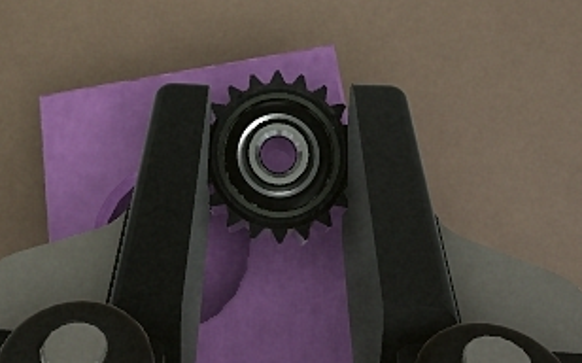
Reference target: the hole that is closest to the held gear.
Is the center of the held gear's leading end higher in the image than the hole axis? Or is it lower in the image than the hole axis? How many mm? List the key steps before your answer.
Leading end at (276, 167), hole at (169, 243)
Gap along the axis ≈ 10.2 mm
Pushed straight in, it lands at (281, 178)
Its miss has a component of 63.5 px up in the image
Scale that way ≈ 7.6 px/mm
Offset = 63.5 / 7.6 = 8.4 mm
Answer: 8.4 mm higher
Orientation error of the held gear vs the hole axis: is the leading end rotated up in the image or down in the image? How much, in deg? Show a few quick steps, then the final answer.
Leading end at (276, 167)
10 mm back along its center line: (278, 154)
If it were straight, that would be at (271, 154)
The difference has a component of 0.9 px down in the image
At about 8.57 px/mm, that's 0.9 / 8.57 = 0.1 mm
Its tail end leans asin(0.1 / 10) = 1° that way, so its leading end points up in the image
Answer: 1 degree up
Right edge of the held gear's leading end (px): (354, 166)
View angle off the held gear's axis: 8 degrees
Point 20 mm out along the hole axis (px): (141, 229)
